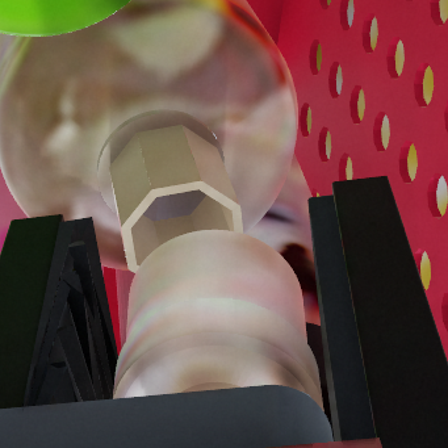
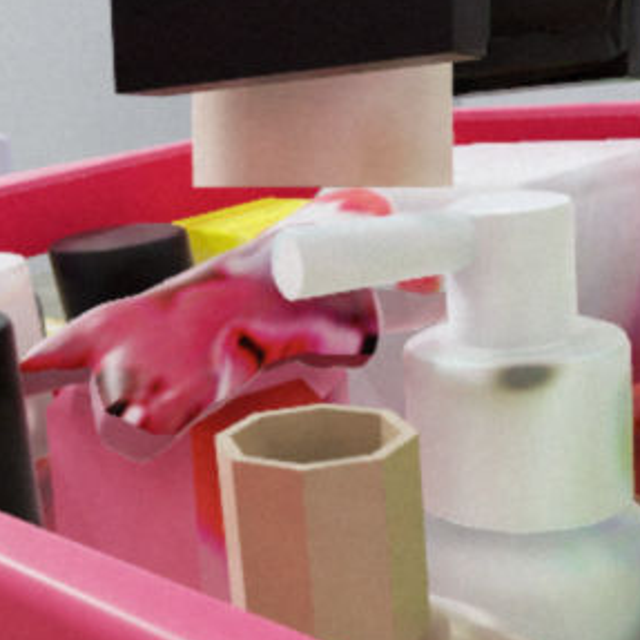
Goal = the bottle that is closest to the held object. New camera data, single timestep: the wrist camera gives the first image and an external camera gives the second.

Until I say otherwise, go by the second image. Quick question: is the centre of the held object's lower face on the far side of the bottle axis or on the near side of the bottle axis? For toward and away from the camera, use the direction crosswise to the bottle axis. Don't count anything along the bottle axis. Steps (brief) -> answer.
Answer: The second image: leading end at (319, 186), bottle at (312, 434)
The first image: leading end at (215, 305), bottle at (184, 238)
Let g be the gap along the axis, d the offset away from the second image's camera, and s the offset to the right in the second image
s ≈ 2.6 mm
In the second image it looks 23.2 mm out along the axis: 0.94 g + 0.33 d = 23.2
In the first image it looks 1.5 mm across the axis (right is positive): -0.92 d - 0.38 s = 1.5
Solving: g = 25.6 mm, d = -2.7 mm
So: near side
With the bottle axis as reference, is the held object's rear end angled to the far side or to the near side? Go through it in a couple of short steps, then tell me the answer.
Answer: If it were straight, the held object would be seen about 81° from end-on
It's seen about 90° from end-on
Its rear end leans 90 - 81 = 9° to the far side, so its leading end points to the near side
So: far side
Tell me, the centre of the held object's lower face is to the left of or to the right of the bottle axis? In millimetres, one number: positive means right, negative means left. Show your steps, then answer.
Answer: Leading end at (319, 186), bottle at (312, 434)
Gap along the axis ≈ 25.6 mm
Pushed straight on, it lands at (339, 441)
Its miss has a component of 27.2 px right
Scale that way ≈ 10.32 px/mm
Offset = 27.2 / 10.32 = 2.6 mm
So: 2.6
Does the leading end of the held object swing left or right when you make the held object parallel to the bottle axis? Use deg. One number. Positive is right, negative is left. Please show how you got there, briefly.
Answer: Leading end at (319, 186)
10 mm back along its center line: (323, 79)
If it were straight, that would be at (311, 80)
The difference has a component of 12.6 px right
At about 11.21 px/mm, that's 12.6 / 11.21 = 1.1 mm
Its rear end leans asin(1.1 / 10) = 6° that way, so its leading end points left
So: 6
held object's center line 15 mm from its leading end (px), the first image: (212, 370)
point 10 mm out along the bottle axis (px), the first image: (193, 271)
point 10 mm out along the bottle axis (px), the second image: (304, 340)
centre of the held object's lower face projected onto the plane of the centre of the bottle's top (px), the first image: (187, 217)
